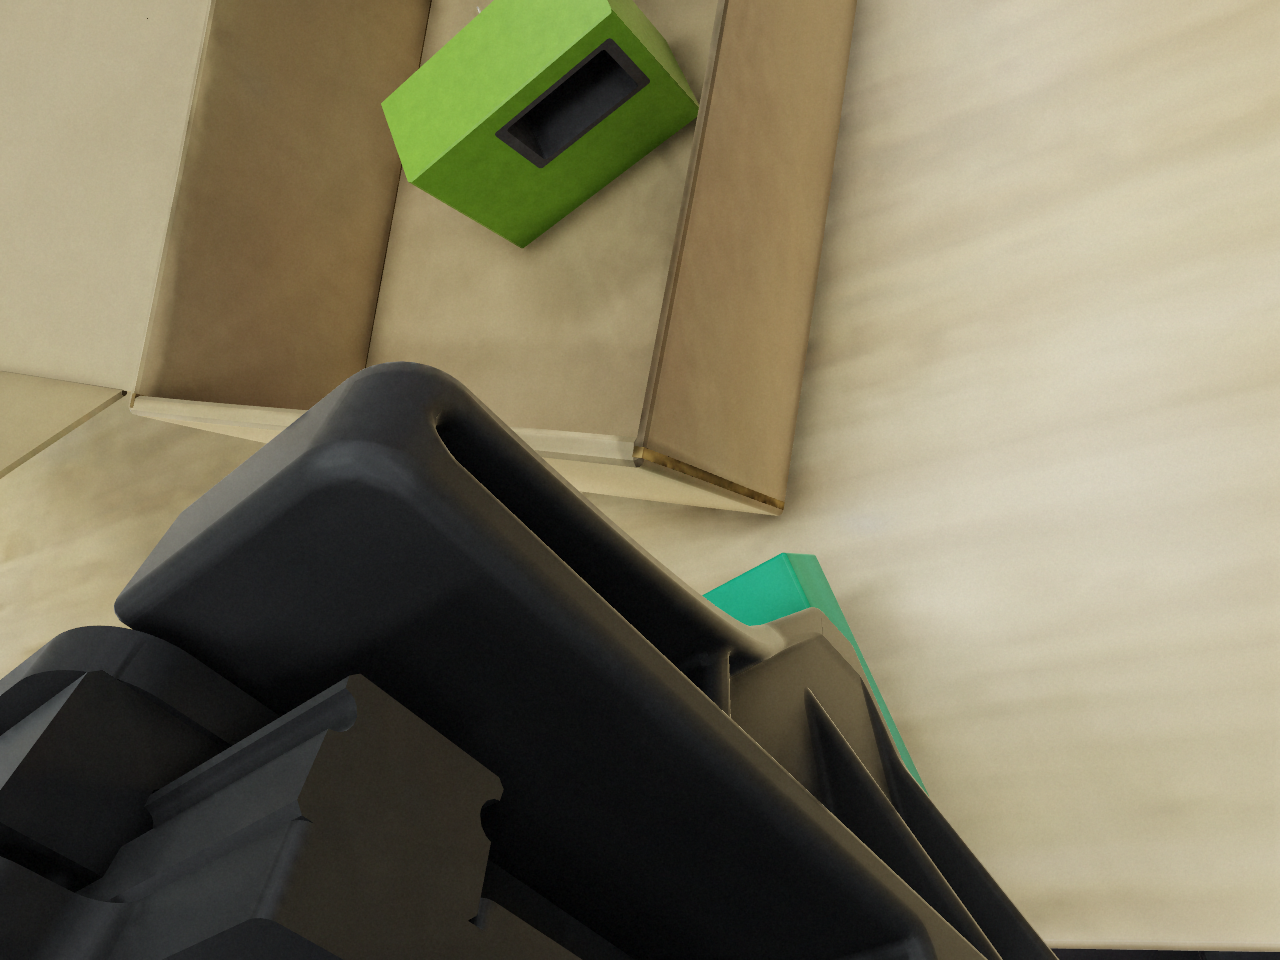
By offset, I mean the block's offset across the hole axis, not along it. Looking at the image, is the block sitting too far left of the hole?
Yes
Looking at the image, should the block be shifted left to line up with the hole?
No
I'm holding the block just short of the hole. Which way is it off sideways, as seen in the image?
Left.
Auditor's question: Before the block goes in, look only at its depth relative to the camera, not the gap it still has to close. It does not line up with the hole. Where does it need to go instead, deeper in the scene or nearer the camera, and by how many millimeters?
Deeper in the scene, 3 mm
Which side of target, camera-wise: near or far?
Near.
